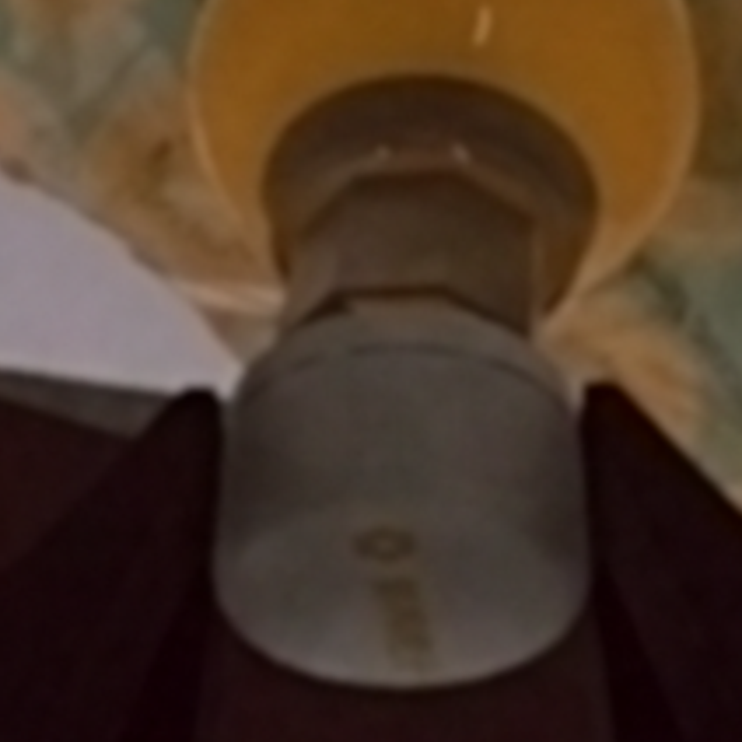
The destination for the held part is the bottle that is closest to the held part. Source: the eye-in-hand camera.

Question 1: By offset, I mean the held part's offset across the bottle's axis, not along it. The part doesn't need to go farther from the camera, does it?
Yes, it does.
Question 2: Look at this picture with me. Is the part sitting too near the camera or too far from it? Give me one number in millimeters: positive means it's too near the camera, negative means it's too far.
+2 mm
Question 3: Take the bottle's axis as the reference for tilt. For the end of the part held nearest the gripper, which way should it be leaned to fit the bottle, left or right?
left
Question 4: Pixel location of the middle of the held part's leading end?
(402, 424)
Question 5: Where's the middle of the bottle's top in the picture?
(408, 376)
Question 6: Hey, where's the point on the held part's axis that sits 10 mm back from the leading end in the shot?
(402, 515)
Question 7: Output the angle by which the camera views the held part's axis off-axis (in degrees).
52
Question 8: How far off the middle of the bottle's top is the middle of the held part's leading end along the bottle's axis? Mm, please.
7 mm
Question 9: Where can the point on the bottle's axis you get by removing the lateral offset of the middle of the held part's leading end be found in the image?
(400, 435)
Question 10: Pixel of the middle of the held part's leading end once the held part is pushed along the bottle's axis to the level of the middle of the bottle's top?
(410, 365)
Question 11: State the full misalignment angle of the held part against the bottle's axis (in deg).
5
